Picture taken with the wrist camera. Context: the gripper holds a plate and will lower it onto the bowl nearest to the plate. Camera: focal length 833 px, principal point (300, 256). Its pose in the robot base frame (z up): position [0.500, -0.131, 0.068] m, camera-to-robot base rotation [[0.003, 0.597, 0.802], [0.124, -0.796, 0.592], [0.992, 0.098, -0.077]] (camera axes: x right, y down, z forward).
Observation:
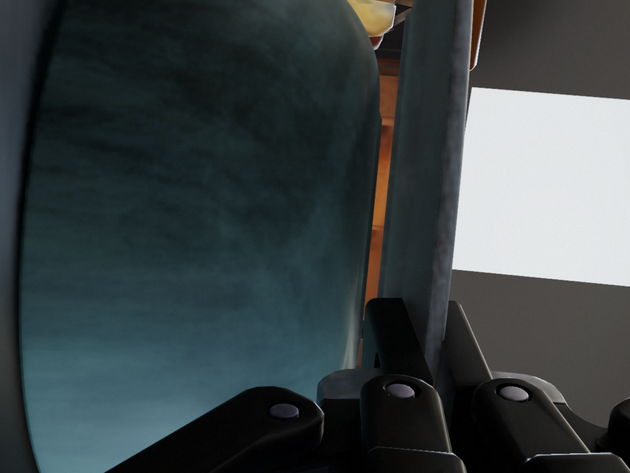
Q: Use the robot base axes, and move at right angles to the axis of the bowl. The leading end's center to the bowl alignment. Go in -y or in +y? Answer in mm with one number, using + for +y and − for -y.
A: -2.8
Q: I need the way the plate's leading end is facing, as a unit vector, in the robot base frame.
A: [0.02, 0.01, -1.00]
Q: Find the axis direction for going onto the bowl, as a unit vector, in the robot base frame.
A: [0.00, 0.00, -1.00]
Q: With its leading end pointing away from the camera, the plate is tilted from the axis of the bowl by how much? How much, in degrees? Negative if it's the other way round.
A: 1
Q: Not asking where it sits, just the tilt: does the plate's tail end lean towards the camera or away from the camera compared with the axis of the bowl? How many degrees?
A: 1° towards
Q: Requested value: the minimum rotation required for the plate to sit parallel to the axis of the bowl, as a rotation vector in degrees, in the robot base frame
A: [-1, 1, 0]
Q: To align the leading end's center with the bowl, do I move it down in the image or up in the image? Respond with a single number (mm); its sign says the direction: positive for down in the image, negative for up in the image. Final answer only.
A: 1.2
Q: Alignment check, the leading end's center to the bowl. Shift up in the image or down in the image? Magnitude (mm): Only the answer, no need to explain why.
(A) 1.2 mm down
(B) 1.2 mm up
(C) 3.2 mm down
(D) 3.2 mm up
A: A
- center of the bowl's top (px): (370, 241)
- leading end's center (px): (384, 238)
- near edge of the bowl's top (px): (370, 241)
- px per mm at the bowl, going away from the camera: 0.0
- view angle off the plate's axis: 90°
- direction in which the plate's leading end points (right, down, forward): [-0.99, -0.10, 0.10]
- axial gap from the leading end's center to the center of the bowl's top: 4.0 mm
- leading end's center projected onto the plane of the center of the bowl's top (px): (370, 237)
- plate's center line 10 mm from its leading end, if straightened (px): (418, 241)
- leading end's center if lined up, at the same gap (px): (383, 242)
